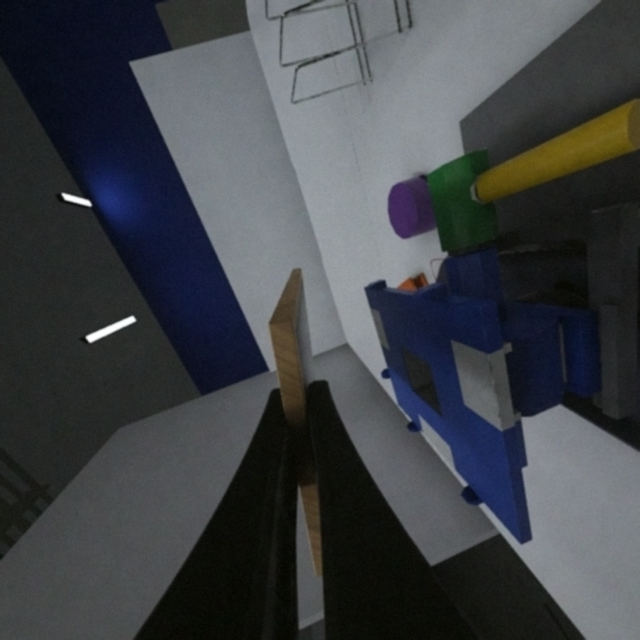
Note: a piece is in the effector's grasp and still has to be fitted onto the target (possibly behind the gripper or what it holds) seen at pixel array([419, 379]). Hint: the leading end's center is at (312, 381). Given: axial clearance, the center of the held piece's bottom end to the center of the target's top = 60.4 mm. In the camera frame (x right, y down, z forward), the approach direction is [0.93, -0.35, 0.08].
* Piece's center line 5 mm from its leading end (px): (303, 382)
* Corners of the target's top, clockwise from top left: (363, 286), (481, 306), (522, 548), (397, 405)
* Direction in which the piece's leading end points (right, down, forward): [0.99, -0.11, 0.02]
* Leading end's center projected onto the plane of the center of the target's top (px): (411, 341)
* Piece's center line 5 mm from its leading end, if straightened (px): (303, 384)
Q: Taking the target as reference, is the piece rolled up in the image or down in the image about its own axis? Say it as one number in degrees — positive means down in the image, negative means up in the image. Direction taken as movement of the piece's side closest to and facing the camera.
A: 7
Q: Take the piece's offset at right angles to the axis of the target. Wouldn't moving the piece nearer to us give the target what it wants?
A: No
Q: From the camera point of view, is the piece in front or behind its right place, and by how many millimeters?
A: In front, 15.6 mm
